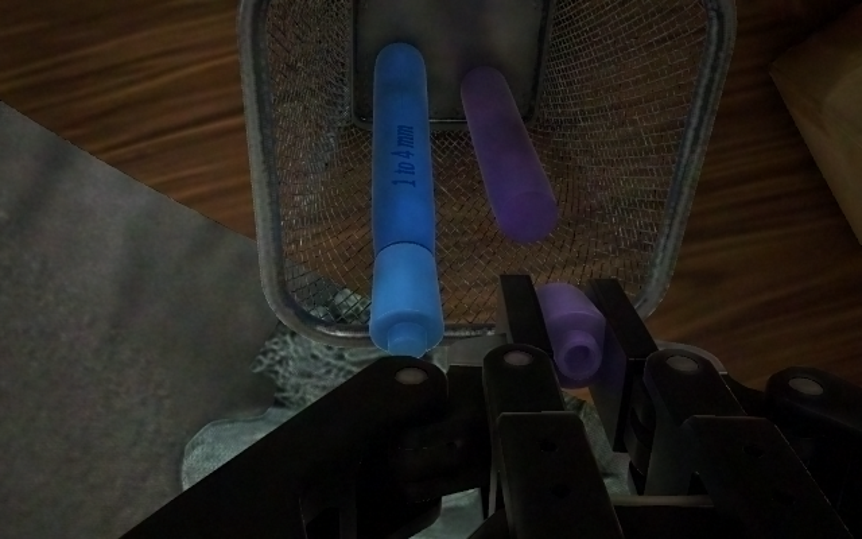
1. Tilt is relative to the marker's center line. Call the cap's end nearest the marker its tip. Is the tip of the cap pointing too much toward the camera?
No

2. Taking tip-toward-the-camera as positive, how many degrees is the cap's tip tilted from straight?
-17.0 degrees

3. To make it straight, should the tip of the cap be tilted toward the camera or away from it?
The tip should be tilted 17.0° toward the camera.

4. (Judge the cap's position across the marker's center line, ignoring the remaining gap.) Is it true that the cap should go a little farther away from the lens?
No
